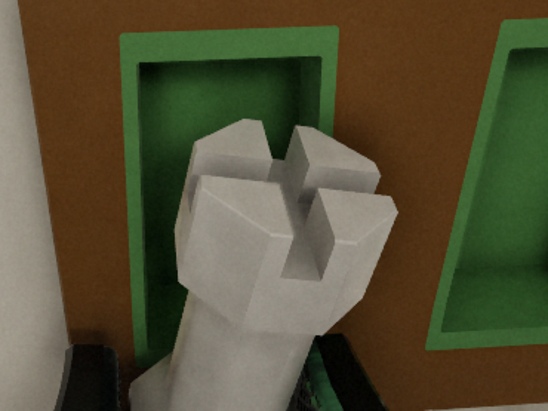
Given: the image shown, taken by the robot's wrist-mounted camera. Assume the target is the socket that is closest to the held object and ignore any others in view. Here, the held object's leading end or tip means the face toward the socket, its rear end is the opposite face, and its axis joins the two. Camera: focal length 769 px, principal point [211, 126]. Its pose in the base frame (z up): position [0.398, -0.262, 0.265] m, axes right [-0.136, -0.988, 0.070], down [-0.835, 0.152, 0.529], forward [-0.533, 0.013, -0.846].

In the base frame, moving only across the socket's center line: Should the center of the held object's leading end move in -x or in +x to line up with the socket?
+x
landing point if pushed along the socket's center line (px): [231, 247]
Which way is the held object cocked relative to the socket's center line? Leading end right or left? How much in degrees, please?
left, 1°
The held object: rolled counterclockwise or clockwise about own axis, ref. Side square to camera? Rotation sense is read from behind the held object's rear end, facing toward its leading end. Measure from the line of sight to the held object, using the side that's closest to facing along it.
clockwise
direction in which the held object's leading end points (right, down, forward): [-0.09, -0.53, 0.84]
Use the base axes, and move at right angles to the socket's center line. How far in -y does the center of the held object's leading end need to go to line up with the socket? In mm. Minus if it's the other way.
+0.2
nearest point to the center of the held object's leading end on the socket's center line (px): [231, 237]
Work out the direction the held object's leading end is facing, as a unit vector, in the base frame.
[0.01, 0.02, -1.00]
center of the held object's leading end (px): [234, 265]
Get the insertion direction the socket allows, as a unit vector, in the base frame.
[0.00, 0.00, -1.00]
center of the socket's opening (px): [228, 219]
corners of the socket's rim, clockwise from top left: [126, 62], [331, 55], [307, 340], [147, 350]
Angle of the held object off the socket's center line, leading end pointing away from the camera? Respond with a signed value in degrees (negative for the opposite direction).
0
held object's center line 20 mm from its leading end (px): [256, 395]
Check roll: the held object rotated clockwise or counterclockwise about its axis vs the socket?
clockwise
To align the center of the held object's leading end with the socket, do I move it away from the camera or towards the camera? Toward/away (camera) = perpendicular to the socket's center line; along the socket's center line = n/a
towards
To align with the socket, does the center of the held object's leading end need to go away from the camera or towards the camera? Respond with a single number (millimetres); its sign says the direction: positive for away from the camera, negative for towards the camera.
-4.7
